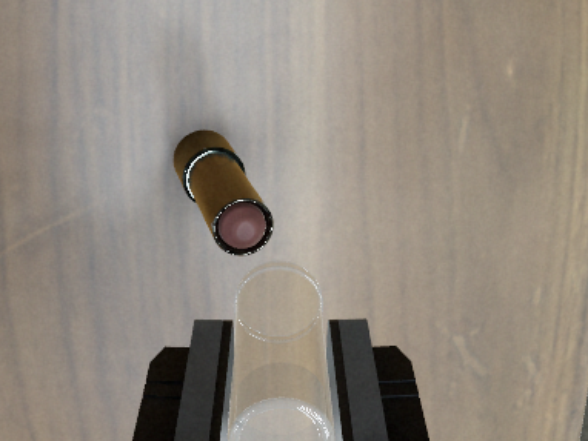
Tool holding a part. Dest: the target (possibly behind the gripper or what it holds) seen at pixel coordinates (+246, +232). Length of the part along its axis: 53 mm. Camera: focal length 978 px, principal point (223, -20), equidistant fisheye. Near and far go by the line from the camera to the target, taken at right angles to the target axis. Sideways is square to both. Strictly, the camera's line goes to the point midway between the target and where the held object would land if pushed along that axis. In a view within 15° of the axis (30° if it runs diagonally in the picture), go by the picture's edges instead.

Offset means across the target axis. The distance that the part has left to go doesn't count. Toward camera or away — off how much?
2.7 mm away from the camera.

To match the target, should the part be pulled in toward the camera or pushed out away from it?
Pulled in

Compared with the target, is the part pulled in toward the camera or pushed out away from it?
Pushed out

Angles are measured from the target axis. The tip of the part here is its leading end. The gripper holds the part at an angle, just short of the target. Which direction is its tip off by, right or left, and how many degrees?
Right, 12 degrees

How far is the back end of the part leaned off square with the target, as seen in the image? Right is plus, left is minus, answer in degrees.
-12°

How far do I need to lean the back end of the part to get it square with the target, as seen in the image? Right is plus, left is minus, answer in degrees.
12°
